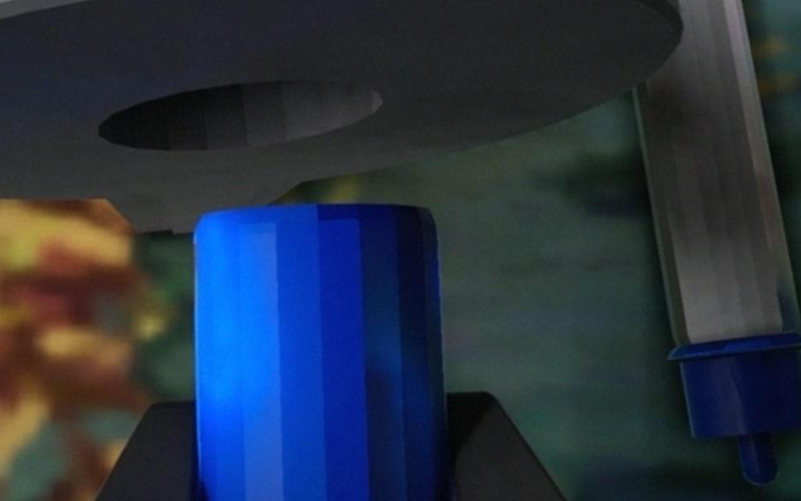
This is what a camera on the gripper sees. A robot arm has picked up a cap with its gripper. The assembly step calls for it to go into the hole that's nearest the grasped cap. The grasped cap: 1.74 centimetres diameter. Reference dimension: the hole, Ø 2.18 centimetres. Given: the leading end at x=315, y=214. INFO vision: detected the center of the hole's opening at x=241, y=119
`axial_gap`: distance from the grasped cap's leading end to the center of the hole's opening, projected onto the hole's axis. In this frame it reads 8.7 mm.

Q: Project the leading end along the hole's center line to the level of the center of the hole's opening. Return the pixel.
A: x=301, y=96

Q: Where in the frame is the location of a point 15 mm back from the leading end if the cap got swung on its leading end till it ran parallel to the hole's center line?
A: x=341, y=426

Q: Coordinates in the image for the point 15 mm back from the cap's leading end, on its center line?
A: x=322, y=427

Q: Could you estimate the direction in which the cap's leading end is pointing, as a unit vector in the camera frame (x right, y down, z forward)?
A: [-0.03, -0.99, 0.13]

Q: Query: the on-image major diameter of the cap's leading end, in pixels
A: 244 px

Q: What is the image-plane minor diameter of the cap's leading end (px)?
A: 21 px

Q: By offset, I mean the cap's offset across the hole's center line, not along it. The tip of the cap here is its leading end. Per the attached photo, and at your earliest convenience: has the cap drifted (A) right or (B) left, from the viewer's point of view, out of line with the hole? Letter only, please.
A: A

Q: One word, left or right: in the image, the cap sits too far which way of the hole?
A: right

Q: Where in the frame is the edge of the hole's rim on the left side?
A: x=98, y=135

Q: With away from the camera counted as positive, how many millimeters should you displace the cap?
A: 5 mm

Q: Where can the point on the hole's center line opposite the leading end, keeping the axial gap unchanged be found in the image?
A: x=253, y=231

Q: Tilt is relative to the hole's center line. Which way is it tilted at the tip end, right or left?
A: right

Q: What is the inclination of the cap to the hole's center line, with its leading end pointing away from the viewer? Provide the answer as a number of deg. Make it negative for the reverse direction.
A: -3

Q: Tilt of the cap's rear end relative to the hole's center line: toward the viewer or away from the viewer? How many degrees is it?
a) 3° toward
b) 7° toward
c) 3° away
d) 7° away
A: c
